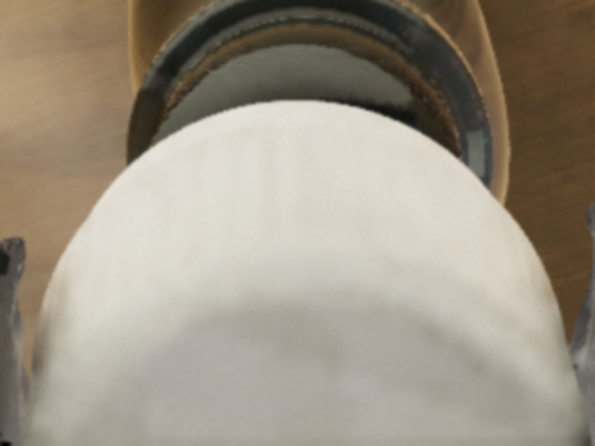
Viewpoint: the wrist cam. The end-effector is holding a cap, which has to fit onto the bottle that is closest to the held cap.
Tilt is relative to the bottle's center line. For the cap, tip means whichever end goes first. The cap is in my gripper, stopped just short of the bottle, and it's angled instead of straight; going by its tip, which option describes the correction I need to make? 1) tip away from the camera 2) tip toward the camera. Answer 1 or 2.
1
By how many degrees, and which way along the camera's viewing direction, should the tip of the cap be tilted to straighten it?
4° away from the camera
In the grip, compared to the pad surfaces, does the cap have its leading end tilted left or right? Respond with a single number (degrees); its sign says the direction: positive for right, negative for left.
-1
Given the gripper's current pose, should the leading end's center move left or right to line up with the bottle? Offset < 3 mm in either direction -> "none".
none
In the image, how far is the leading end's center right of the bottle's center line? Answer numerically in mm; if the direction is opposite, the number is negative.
0.6
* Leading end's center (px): [296, 319]
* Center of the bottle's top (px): [299, 223]
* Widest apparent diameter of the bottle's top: 342 px
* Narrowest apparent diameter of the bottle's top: 321 px
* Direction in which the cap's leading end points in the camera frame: [-0.01, -0.21, 0.98]
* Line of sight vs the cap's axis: 27 degrees
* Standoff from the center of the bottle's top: 15.6 mm
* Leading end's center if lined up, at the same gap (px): [287, 310]
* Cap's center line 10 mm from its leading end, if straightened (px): [287, 391]
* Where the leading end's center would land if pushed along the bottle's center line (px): [306, 230]
